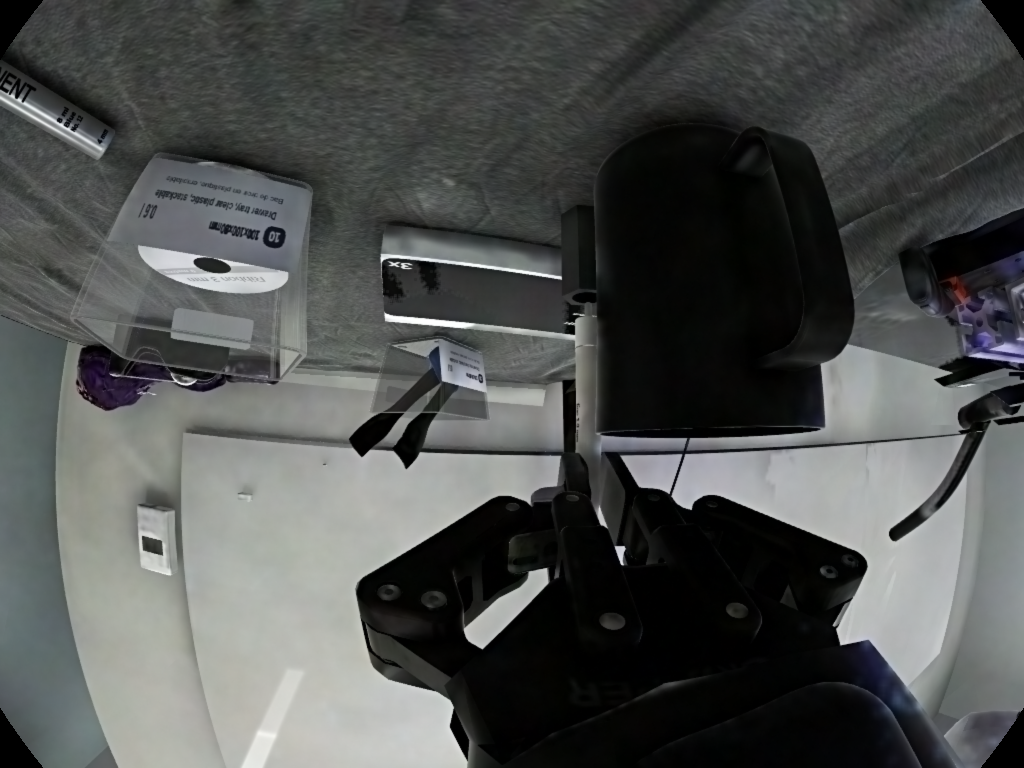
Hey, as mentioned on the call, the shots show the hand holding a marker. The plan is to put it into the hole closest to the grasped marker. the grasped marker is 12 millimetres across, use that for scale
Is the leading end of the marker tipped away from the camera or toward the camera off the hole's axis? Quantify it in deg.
1 degree away

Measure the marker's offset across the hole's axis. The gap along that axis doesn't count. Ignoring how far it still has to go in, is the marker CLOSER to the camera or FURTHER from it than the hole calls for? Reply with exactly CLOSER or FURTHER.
CLOSER

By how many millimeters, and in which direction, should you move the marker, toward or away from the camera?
2.8 mm away from the camera

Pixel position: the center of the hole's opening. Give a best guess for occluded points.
(587, 298)

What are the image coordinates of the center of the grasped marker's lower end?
(588, 302)

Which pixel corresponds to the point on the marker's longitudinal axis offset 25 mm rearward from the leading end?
(588, 356)

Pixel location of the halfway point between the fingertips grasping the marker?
(589, 475)

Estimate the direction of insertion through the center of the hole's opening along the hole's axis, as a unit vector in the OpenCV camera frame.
[0.03, -0.99, 0.16]

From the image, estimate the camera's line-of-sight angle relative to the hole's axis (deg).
69

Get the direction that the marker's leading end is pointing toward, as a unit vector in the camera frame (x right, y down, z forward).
[0.03, -0.99, 0.17]

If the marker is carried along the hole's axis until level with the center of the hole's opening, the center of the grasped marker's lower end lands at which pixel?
(588, 295)

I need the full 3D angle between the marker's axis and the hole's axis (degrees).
1
